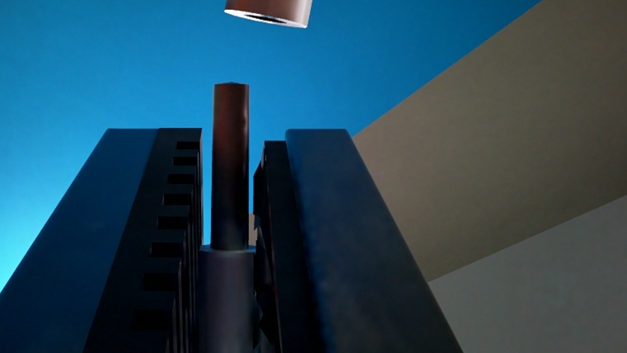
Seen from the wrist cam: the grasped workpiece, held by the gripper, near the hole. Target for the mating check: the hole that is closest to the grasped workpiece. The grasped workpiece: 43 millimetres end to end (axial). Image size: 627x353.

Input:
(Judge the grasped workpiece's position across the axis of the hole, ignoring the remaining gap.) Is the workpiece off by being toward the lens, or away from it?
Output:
Away from the lens, 9 mm.
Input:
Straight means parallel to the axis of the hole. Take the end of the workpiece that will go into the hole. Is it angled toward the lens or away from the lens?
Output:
Away from the lens
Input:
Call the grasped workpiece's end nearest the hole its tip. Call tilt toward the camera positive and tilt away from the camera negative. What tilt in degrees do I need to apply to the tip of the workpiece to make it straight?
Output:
+4°
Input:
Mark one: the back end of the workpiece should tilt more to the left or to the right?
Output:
left
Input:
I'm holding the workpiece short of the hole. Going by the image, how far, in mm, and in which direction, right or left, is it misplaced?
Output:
1 mm, left
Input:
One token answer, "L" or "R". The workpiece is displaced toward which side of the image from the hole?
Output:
L
